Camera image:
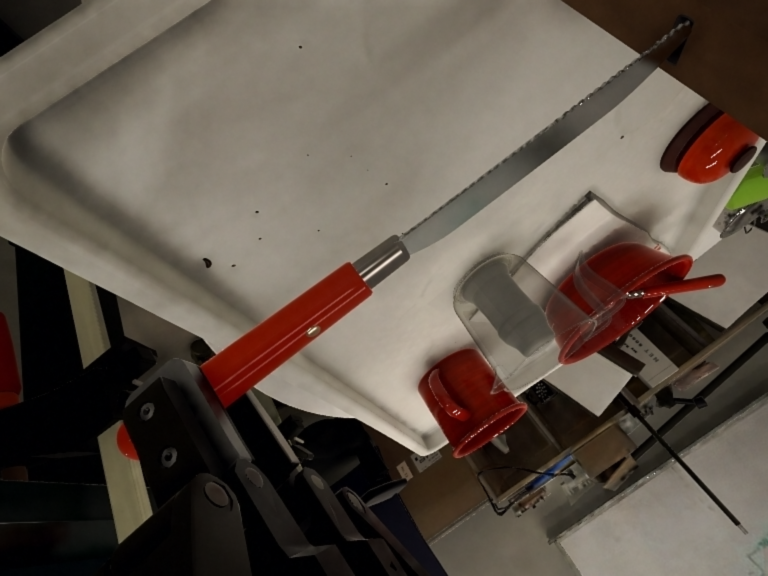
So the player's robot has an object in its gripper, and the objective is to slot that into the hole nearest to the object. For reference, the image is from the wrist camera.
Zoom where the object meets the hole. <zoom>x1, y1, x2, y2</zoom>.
<zoom>488, 0, 768, 280</zoom>
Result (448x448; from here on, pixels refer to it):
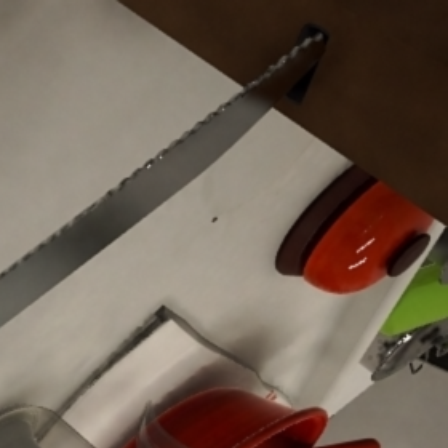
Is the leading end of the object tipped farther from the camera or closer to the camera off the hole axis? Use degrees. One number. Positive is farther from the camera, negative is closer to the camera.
+4
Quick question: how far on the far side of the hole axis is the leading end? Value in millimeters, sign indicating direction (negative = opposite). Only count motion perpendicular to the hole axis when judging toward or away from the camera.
-11.9
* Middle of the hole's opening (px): (302, 65)
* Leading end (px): (323, 47)
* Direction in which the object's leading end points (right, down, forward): [0.80, -0.60, 0.00]
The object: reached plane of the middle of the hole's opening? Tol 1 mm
No
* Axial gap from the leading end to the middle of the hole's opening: 4.2 mm
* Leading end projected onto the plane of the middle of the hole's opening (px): (342, 33)
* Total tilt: 4 deg
